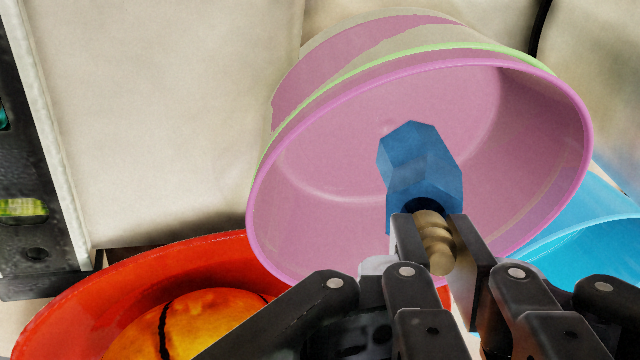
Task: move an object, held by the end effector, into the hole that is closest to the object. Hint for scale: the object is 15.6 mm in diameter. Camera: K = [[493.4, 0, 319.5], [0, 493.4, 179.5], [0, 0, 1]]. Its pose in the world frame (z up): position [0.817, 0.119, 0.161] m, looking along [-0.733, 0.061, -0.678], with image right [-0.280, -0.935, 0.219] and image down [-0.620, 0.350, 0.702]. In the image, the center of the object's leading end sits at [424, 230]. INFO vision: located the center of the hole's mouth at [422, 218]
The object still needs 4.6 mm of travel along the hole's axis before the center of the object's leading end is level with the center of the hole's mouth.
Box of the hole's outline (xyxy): [399, 197, 446, 239]
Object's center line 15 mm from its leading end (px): [434, 250]
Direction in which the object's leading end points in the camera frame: [-0.01, -0.31, 0.95]
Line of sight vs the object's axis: 27 deg
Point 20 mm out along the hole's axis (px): [419, 248]
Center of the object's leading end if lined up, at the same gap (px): [422, 224]
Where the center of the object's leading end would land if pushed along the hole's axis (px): [424, 224]
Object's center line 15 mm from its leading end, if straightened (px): [421, 253]
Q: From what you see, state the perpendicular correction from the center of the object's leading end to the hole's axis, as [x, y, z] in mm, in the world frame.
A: [1.9, 0.0, -1.1]
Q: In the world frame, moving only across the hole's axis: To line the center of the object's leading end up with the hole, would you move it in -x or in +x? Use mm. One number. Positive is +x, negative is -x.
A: 1.9
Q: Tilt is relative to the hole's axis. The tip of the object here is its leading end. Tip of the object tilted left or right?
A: Left
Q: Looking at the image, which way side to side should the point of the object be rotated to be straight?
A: Right
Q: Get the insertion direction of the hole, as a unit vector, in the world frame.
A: [-0.47, -0.31, -0.83]
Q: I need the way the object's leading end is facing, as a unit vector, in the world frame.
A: [-0.50, -0.05, -0.86]
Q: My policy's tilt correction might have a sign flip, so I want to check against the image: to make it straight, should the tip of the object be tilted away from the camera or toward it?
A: The tip should be tilted toward the camera.
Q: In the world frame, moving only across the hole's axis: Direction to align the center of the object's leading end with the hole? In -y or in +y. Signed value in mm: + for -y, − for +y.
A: 0.0
